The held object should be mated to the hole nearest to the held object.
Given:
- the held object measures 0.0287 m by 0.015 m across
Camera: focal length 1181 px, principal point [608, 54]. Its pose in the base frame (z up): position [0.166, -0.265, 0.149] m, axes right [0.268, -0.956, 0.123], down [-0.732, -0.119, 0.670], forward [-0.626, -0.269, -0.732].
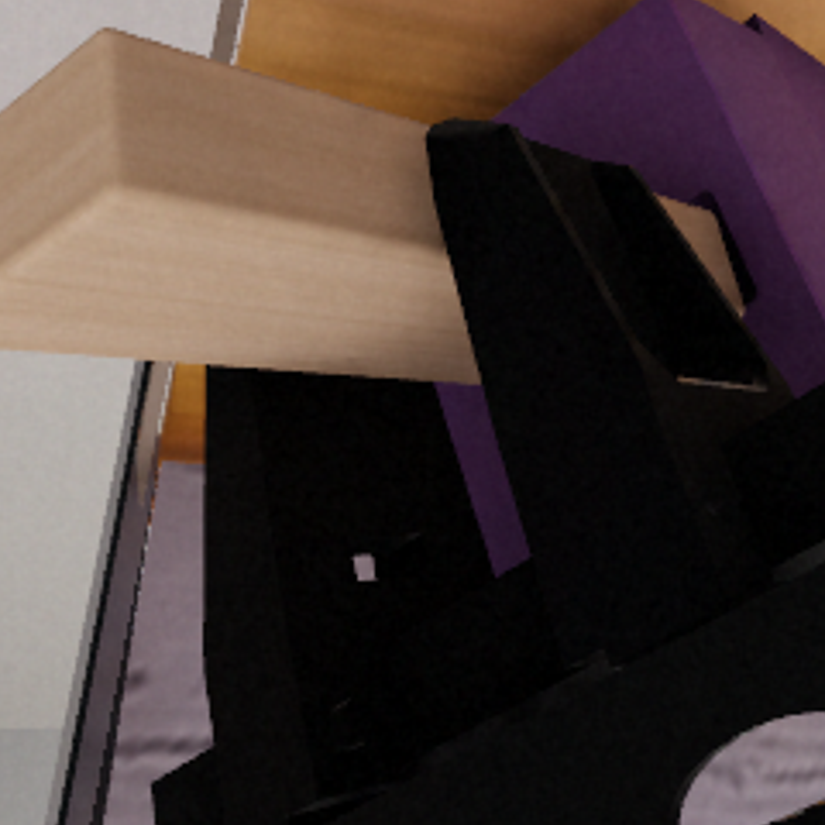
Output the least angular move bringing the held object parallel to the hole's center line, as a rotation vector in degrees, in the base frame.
[0, 0, 0]
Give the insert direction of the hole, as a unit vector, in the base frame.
[-0.51, -0.80, -0.31]
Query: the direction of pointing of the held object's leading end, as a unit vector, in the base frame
[-0.51, -0.80, -0.31]
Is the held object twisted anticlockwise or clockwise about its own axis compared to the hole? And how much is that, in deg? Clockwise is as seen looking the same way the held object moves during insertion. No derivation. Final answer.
clockwise, 6.8°
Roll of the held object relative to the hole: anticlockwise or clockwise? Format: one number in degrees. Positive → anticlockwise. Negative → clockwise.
-6.8
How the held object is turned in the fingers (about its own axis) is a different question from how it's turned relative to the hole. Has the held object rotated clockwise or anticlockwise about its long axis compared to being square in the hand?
clockwise
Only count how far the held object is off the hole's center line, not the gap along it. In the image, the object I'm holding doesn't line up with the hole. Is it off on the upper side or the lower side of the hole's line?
lower
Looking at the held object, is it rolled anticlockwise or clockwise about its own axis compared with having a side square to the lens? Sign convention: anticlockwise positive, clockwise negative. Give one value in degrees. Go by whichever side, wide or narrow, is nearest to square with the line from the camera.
+30.3
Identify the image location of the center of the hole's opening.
[648, 296]
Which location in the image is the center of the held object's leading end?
[646, 303]
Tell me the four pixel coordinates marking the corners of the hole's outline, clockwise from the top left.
[550, 297], [709, 186], [760, 296], [588, 405]
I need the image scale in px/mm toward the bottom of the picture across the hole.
7.5
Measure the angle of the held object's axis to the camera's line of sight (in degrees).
35.1°
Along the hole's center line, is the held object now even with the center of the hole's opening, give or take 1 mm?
yes
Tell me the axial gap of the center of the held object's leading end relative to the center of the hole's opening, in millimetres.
0.6 mm
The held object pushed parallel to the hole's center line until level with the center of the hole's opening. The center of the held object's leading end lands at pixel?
[649, 303]
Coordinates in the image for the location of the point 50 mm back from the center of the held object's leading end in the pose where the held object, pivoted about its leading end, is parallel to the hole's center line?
[371, 257]
